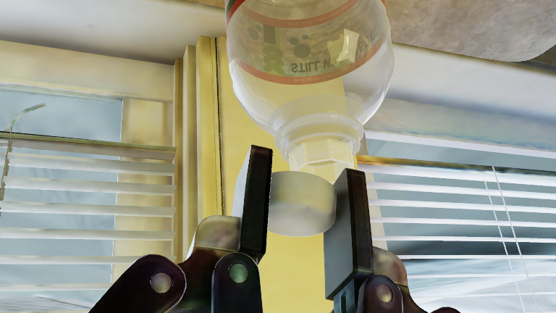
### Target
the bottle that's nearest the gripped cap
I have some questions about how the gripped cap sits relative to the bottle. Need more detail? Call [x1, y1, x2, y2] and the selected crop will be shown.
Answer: [170, 93, 390, 313]
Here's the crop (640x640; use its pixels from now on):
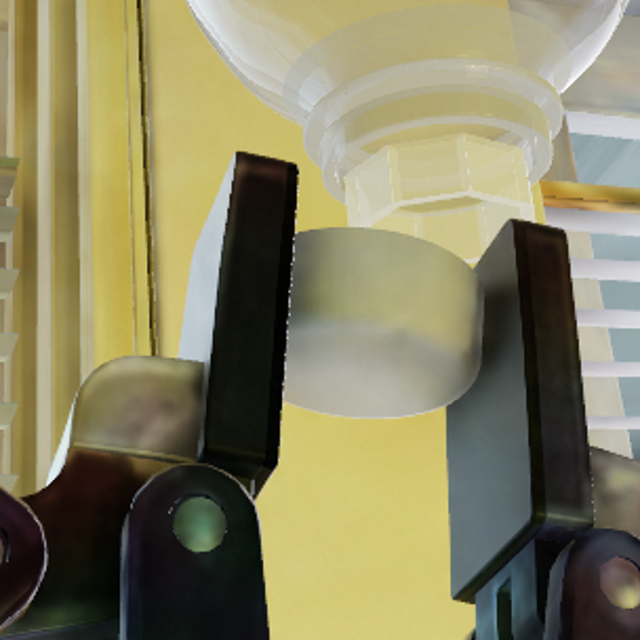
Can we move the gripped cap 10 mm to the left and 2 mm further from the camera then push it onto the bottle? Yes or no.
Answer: No. That move goes the wrong way. Tilt the gripped cap's back end 8° to the right and 8° further from the camera, pivoting on its leading end. Shift the gripped cap 10 mm to the right and 2 mm further from the camera. Then push it straight on.
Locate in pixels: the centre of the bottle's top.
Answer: [444, 232]
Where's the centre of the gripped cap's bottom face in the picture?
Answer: [361, 288]
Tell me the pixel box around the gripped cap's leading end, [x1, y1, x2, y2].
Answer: [240, 225, 483, 342]
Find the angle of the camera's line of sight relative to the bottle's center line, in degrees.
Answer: 67
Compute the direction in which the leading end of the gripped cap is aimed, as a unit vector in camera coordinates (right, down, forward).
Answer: [0.09, -0.84, 0.54]
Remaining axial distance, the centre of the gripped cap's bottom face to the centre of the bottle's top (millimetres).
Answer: 7 mm
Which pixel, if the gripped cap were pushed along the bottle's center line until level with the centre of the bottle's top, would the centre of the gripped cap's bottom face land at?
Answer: [357, 235]
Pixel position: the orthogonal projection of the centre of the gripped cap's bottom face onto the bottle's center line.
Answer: [450, 284]
